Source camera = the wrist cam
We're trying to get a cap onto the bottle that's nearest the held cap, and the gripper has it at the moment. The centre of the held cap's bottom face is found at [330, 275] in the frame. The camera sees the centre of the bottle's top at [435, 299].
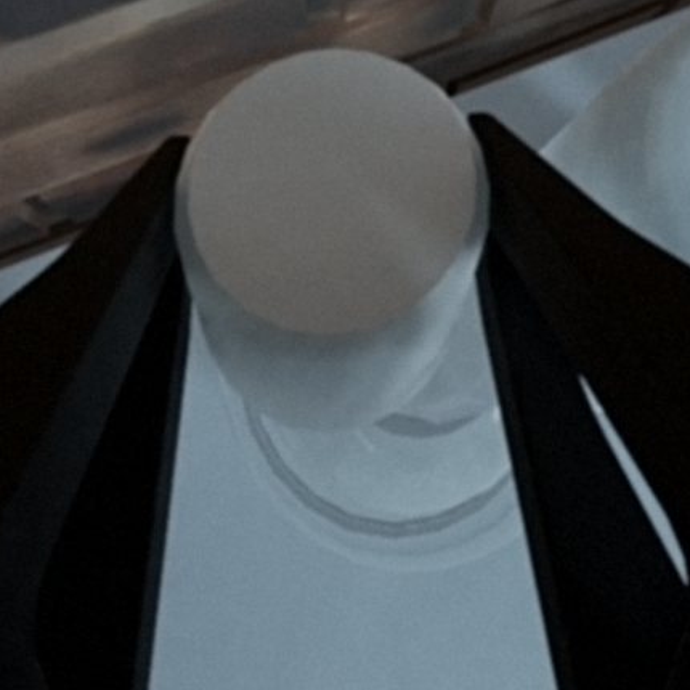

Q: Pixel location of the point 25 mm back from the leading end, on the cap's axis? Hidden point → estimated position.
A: [331, 193]
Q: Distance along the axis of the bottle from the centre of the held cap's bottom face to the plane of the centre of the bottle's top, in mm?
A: Unclear from nearly end-on: roughly 3 to 18 mm. A look from the side would settle it.
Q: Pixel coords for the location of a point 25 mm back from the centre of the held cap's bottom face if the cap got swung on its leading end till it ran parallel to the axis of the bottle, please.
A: [331, 250]
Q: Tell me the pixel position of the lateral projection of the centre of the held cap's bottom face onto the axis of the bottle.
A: [447, 290]
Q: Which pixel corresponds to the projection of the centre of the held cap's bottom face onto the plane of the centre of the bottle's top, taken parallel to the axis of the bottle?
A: [330, 285]
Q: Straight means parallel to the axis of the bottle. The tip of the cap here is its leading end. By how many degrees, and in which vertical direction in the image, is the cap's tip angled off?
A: 14° down
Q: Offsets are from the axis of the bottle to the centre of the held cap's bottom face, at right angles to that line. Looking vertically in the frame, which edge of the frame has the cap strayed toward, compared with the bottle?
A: The top edge
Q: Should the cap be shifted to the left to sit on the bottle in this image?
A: No
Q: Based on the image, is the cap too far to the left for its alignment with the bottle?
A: Yes
